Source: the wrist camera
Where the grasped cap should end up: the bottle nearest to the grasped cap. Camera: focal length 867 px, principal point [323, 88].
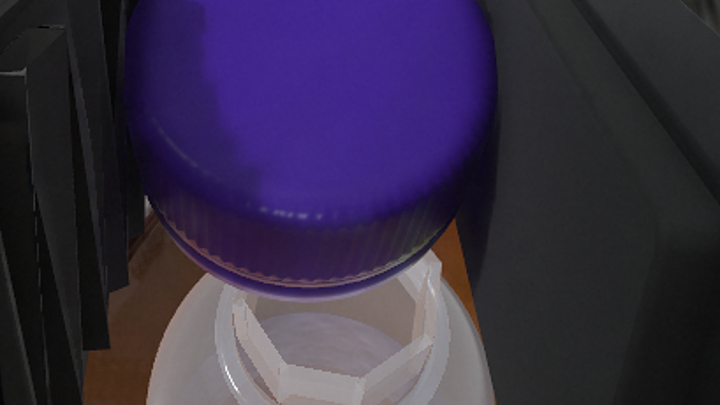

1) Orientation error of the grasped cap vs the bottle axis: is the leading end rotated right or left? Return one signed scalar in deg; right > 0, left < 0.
-1
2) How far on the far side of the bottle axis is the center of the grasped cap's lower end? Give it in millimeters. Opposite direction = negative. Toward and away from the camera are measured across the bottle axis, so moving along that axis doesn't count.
2.6
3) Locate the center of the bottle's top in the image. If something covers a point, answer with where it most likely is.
[338, 283]
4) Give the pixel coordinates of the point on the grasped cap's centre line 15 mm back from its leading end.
[312, 53]
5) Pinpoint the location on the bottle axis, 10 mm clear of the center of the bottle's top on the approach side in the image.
[343, 248]
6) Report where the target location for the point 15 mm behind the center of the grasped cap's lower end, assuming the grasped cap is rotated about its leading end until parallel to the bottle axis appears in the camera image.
[309, 53]
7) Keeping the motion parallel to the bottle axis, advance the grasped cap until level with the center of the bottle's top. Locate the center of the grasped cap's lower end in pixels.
[299, 258]
